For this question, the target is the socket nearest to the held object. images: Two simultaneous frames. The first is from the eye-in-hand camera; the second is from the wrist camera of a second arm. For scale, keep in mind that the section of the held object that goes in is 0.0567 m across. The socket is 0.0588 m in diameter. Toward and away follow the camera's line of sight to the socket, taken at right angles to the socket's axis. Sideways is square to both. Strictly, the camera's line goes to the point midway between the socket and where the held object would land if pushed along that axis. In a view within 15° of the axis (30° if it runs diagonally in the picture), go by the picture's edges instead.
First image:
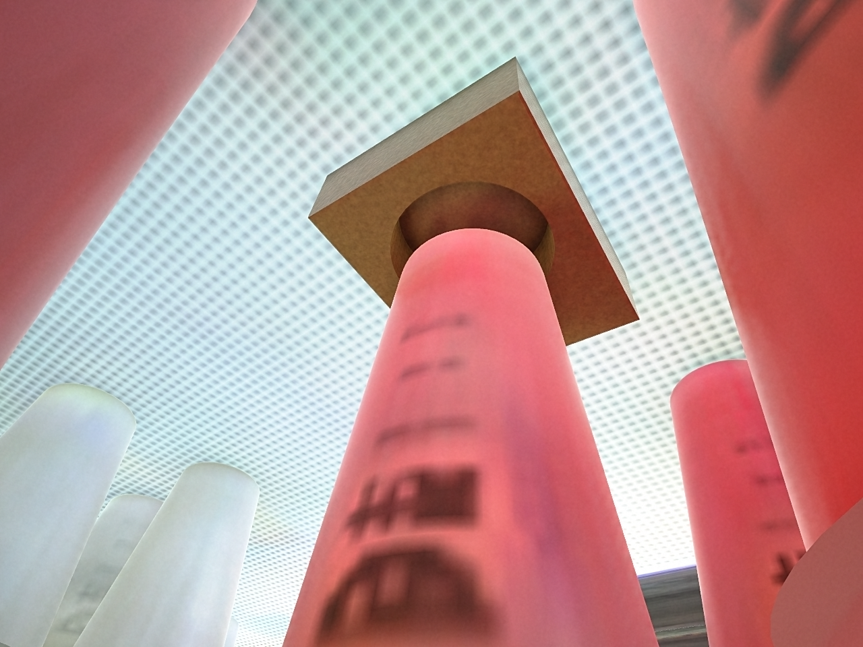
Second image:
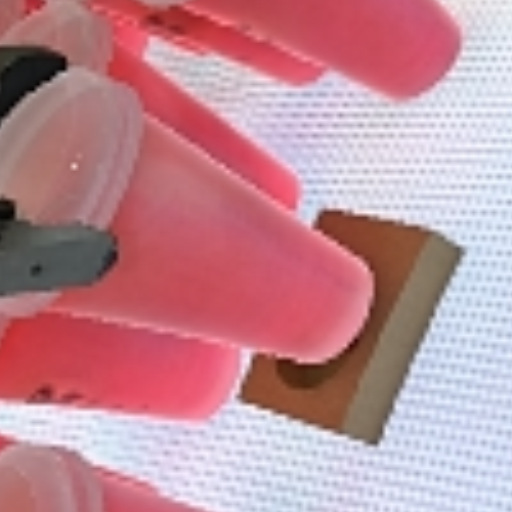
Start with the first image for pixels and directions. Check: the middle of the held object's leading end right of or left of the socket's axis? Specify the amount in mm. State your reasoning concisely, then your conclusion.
Leading end at (471, 286), socket at (471, 255)
Gap along the axis ≈ 2.9 mm
Pushed straight in, it lands at (472, 281)
Its miss has a component of 1.7 px right
Scale that way ≈ 2.72 px/mm
Offset = 1.7 / 2.72 = 0.6 mm
Final answer: right, 0.6 mm

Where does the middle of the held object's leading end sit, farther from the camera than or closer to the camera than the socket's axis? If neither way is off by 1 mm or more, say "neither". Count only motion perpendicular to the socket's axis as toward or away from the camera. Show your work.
The first image: leading end at (471, 286), socket at (471, 255)
The second image: leading end at (332, 311), socket at (318, 331)
Let g be the gap along the axis, d the offset away from the first image's camera, and s the offset to the right in the first image
s ≈ 0.6 mm
In the first image it looks 11.4 mm out along the axis: 0.58 g + 0.81 d = 11.4
In the second image it looks -1.3 mm out along the axis: 0.72 g - 0.32 d + 0.61 s = -1.3
Solving: g = 3.0 mm, d = 11.9 mm
Final answer: farther

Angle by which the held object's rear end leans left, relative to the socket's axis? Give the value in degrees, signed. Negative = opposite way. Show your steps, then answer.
Leading end at (471, 286)
50 mm back along its center line: (471, 388)
If it were straight, that would be at (468, 390)
The difference has a component of 2.8 px right
At about 3.31 px/mm, that's 2.8 / 3.31 = 0.8 mm
Its rear end leans asin(0.8 / 50) = 1° that way, so its leading end points left
Final answer: -1

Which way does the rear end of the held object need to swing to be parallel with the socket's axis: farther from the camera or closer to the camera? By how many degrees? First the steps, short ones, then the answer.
Leading end at (471, 286)
50 mm back along its center line: (471, 388)
If it were straight, that would be at (468, 390)
The difference has a component of 1.6 px closer to the camera
At about 2.13 px/mm, that's 1.6 / 2.13 = 0.8 mm
Its rear end leans asin(0.8 / 50) = 1° that way, so its leading end points farther from the camera
Final answer: farther, 1 degree
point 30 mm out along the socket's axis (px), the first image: (469, 310)
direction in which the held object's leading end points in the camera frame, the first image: [0.06, -0.67, 0.74]
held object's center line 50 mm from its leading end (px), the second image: (263, 281)
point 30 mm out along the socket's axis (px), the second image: (279, 314)
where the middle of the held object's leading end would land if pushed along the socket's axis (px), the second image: (335, 312)

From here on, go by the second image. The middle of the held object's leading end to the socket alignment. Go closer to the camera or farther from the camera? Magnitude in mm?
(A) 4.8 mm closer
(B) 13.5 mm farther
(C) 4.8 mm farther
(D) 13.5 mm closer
C

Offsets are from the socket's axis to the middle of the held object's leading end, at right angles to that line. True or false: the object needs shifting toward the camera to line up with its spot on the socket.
False
